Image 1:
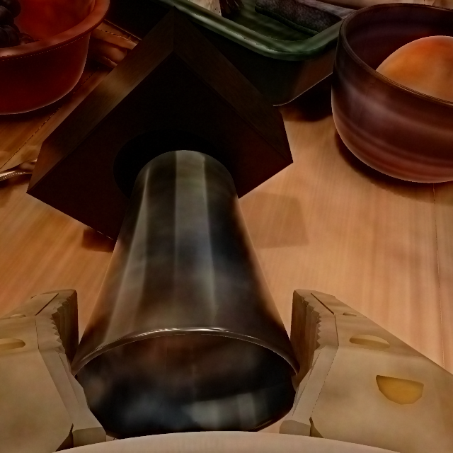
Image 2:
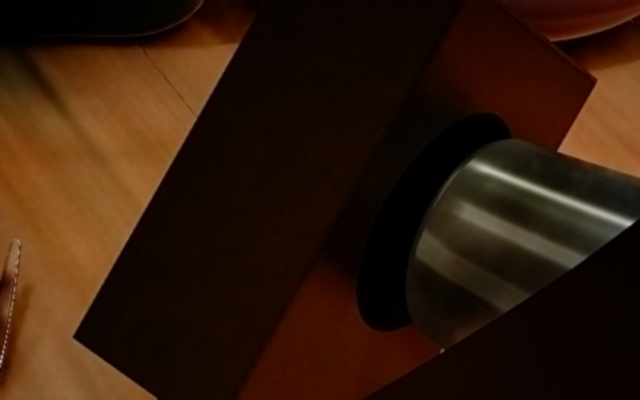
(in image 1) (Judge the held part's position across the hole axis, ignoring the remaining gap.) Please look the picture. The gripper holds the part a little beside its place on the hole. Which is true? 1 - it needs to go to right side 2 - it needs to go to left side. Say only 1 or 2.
2
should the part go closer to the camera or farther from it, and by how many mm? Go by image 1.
closer to the camera, 5 mm
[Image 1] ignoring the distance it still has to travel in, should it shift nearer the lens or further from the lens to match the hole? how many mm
nearer the lens, 5 mm
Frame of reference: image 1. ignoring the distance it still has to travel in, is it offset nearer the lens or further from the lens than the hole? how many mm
further from the lens, 5 mm
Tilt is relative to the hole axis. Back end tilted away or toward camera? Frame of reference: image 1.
toward
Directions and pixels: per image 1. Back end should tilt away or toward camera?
away
